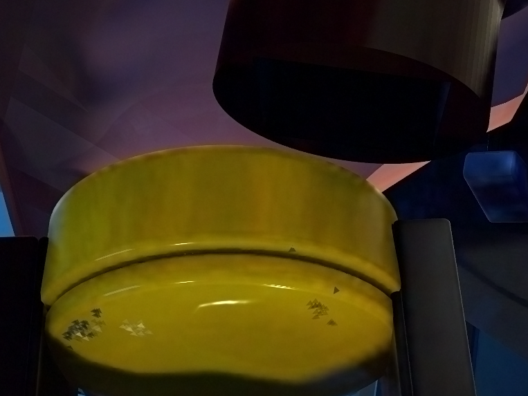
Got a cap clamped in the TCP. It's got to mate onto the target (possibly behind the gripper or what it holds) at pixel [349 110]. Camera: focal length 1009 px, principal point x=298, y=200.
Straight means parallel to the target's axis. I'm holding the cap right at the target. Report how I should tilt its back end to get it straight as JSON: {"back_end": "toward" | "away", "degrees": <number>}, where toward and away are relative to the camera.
{"back_end": "away", "degrees": 12.8}
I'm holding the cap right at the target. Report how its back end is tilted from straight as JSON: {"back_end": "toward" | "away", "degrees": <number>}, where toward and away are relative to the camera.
{"back_end": "toward", "degrees": 12.8}
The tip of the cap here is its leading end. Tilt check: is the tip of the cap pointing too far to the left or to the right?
left
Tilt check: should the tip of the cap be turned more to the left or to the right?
right
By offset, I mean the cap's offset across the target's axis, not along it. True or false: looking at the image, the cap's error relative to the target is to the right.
False
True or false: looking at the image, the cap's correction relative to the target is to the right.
True
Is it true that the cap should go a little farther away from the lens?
No
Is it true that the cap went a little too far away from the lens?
Yes
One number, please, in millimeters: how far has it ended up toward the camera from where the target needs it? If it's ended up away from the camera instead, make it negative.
-7.3 mm
